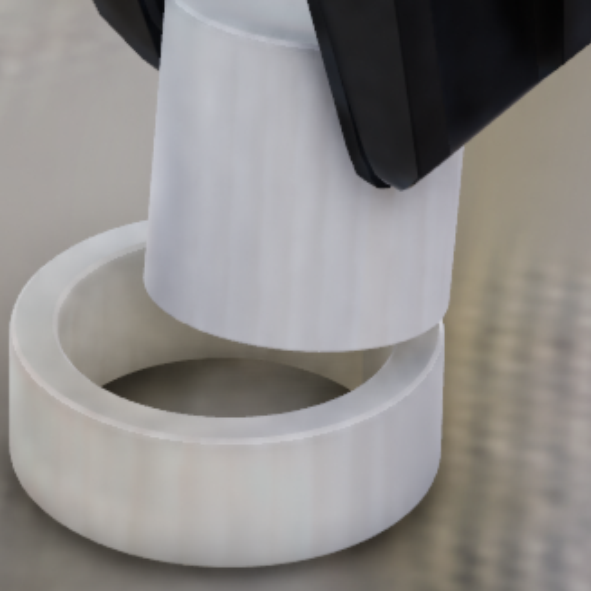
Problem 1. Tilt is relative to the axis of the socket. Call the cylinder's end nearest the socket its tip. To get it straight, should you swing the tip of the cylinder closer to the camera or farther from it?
farther
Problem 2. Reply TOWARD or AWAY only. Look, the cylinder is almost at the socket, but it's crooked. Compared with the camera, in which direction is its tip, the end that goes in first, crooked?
TOWARD
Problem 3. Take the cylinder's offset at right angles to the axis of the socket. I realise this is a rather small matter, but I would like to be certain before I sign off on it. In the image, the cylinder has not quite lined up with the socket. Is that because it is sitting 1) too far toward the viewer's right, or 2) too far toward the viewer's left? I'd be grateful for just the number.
1
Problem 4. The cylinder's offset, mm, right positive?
6.5 mm
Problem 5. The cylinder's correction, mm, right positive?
-6.5 mm
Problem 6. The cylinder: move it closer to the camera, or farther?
Farther
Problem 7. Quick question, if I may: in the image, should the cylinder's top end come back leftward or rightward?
It should come back 3.5° leftward.
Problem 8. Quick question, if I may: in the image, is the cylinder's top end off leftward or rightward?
It is off 3.5° rightward.
